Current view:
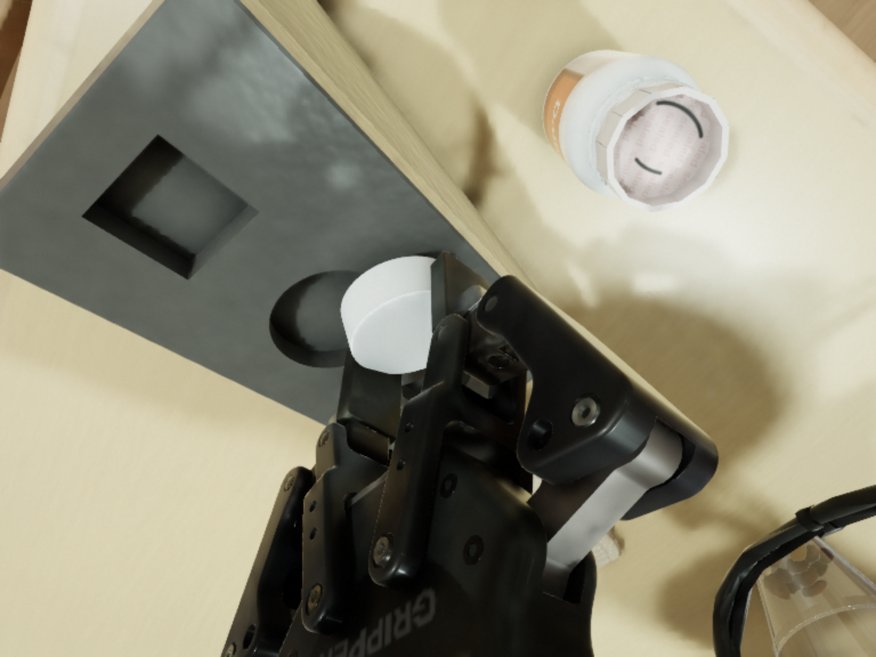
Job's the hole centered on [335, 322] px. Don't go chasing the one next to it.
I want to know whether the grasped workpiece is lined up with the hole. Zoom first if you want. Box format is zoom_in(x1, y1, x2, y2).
zoom_in(160, 20, 580, 440)
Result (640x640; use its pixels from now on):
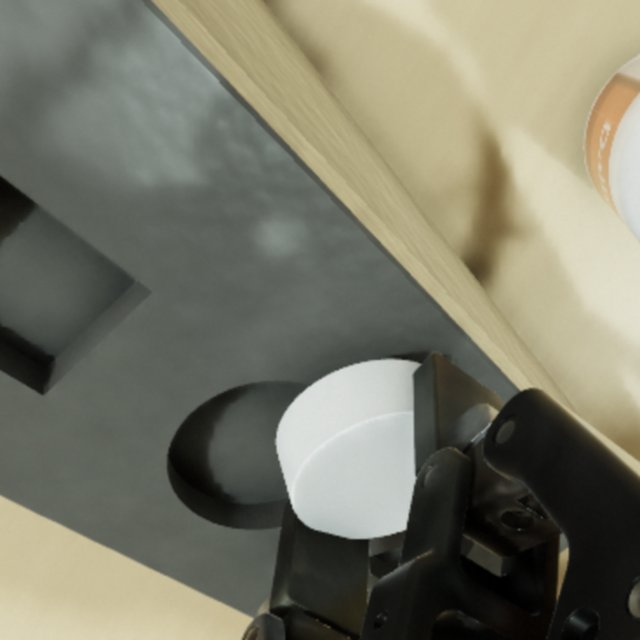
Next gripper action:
Tilt the grasped workpiece's rear end 9° toward the viewer, pivoting on its leading end. Shift the grasped workpiece 25 mm to the left and 8 mm away from the viewer. Then guide it straight in.
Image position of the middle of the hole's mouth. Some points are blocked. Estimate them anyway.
[268, 460]
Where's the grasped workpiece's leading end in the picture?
[368, 428]
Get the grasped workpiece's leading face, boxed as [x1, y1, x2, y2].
[275, 358, 456, 487]
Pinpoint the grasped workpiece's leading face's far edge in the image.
[380, 482]
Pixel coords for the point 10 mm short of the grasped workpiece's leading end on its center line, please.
[379, 459]
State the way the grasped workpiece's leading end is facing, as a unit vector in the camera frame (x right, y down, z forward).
[-0.30, -0.75, 0.59]
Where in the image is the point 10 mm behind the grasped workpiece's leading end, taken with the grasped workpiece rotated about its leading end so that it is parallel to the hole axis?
[378, 455]
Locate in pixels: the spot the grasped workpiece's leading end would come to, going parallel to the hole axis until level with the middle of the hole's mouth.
[361, 408]
